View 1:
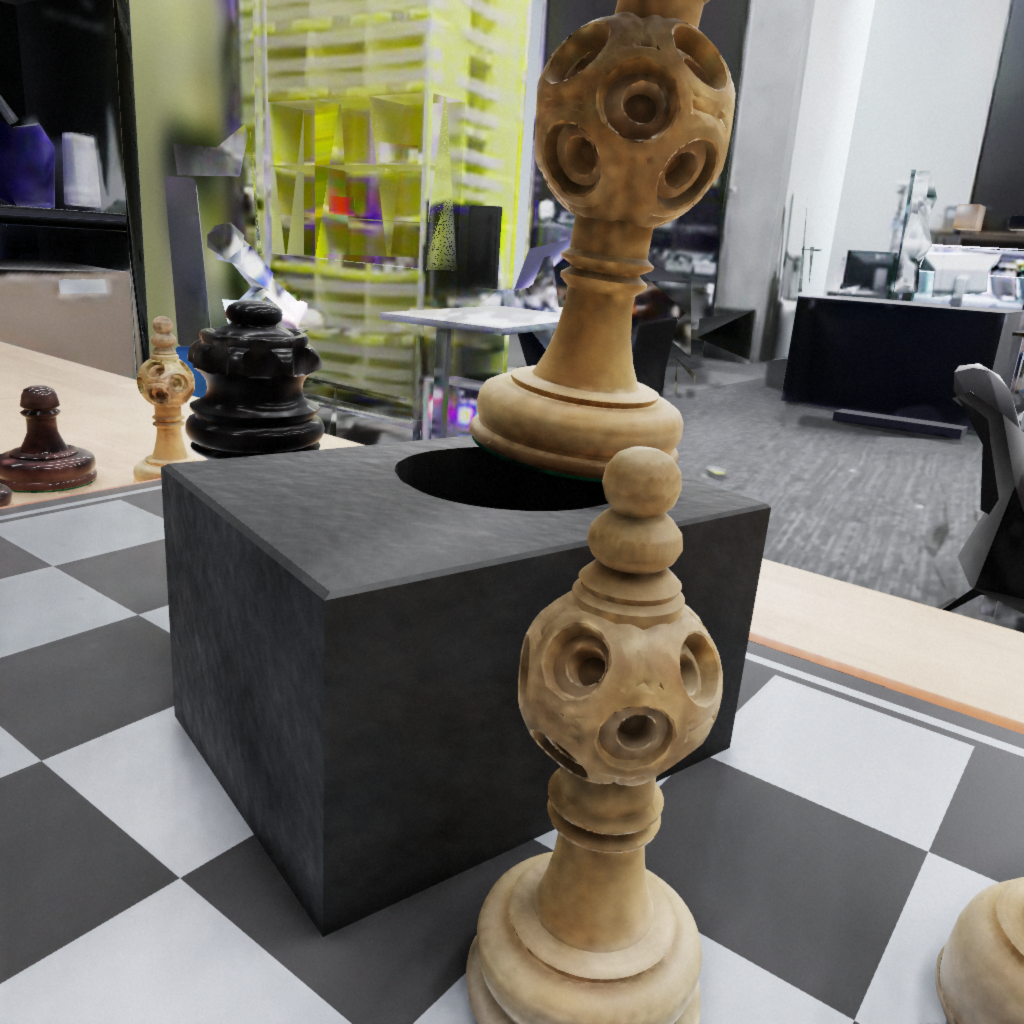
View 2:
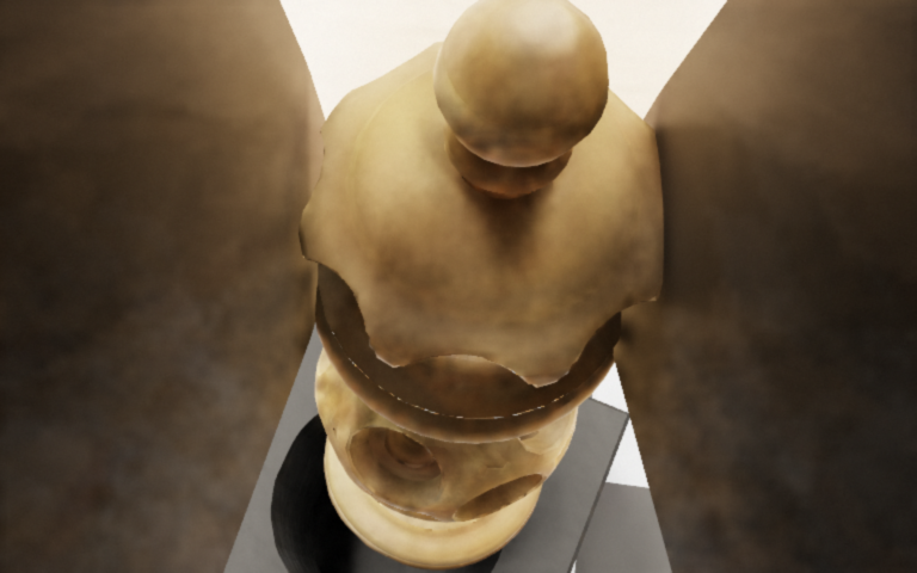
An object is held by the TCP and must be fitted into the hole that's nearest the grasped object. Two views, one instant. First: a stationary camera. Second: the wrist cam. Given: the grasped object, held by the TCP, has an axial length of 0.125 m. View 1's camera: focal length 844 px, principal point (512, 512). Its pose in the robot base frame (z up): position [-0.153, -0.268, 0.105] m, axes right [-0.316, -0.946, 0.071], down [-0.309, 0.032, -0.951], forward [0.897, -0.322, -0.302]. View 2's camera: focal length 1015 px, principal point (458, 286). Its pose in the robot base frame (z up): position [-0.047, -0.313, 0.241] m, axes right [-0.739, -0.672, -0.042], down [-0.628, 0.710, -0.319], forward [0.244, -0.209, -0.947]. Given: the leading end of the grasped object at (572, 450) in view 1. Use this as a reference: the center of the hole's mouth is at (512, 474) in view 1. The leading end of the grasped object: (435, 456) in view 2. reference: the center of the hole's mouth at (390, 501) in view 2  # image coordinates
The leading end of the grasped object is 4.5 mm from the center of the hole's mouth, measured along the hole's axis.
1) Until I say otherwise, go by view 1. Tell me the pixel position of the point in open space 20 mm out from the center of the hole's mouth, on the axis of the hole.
(521, 359)

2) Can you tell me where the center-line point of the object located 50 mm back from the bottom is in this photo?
(627, 144)

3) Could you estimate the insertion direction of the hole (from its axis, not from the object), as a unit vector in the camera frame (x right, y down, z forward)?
[-0.07, 0.95, 0.30]

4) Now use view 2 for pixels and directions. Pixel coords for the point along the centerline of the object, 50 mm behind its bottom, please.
(443, 386)

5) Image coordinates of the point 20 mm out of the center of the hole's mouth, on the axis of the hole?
(376, 485)

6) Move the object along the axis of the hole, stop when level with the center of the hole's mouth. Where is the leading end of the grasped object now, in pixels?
(436, 460)

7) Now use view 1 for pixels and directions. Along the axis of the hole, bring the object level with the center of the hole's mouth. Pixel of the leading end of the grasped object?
(569, 475)

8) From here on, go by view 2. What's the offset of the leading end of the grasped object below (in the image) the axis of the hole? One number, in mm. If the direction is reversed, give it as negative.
-6.8

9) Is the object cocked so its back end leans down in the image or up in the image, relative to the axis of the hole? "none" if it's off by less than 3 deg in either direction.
none

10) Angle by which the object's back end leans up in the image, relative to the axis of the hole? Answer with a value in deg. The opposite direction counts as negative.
0.6

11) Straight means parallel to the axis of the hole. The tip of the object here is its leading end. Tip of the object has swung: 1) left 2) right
1

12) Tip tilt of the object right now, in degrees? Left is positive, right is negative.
+4.7°

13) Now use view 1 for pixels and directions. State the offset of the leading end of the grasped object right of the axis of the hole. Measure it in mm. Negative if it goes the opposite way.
10.0

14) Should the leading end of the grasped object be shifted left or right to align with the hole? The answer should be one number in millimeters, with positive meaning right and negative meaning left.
-10.0
